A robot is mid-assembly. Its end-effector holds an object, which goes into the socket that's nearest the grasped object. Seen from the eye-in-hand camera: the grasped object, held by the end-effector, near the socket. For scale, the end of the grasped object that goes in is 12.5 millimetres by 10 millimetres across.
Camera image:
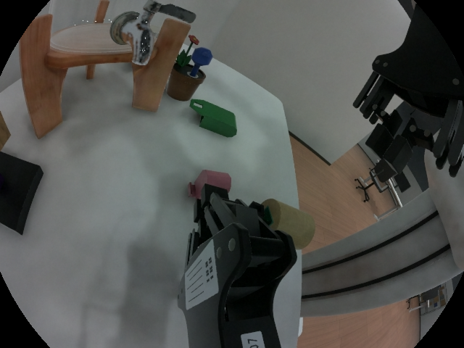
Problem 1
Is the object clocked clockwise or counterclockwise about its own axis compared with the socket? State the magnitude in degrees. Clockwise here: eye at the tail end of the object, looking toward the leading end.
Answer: Clockwise, 7°
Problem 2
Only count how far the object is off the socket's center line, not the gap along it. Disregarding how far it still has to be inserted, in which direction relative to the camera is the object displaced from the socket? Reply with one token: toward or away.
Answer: away
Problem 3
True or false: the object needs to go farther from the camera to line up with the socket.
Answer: False
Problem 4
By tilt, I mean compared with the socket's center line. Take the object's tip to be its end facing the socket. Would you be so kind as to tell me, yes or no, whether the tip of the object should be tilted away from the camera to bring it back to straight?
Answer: Yes
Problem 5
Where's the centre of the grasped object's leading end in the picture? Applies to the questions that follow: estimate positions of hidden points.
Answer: (261,214)
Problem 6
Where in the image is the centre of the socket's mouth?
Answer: (264,219)
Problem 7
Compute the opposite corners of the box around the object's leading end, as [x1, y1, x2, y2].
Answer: [257, 205, 264, 223]
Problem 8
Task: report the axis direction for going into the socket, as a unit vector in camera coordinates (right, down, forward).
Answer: [0.86, 0.39, 0.33]
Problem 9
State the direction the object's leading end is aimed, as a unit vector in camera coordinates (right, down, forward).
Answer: [0.89, 0.41, 0.20]
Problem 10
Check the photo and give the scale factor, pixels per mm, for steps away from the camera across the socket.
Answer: 0.7
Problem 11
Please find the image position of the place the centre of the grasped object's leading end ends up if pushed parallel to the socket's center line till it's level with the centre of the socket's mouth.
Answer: (263,215)
